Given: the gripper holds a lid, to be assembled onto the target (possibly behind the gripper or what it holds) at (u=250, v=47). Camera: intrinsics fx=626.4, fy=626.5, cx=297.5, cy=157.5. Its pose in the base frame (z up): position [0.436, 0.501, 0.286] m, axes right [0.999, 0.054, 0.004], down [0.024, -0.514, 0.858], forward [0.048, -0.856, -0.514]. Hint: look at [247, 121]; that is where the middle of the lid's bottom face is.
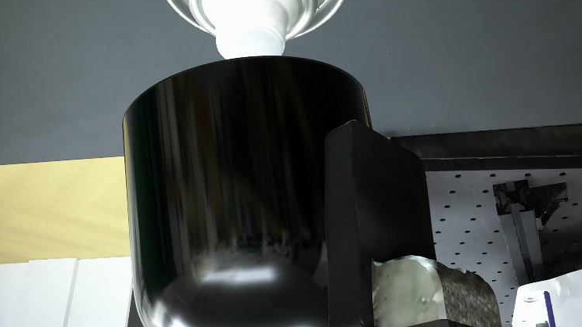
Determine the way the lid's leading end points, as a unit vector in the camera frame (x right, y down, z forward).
[-0.15, -0.91, 0.38]

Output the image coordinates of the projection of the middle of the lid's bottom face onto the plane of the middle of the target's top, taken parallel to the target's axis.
[250, 43]

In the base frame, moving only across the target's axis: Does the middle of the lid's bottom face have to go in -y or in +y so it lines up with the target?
-y

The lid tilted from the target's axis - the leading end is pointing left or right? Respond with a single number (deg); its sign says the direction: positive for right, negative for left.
-9

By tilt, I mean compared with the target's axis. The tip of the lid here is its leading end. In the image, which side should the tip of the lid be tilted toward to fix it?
Right

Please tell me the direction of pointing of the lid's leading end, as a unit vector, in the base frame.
[-0.16, 0.13, -0.98]

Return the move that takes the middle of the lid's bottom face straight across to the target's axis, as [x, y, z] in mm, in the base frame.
[0.0, -1.6, 0.0]

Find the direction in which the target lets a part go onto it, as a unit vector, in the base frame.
[0.00, 0.00, -1.00]

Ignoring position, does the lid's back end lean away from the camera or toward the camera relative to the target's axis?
Away

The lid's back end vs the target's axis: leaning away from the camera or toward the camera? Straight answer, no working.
Away

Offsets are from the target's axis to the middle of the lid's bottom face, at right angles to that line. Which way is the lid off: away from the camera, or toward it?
toward

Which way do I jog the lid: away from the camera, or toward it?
away
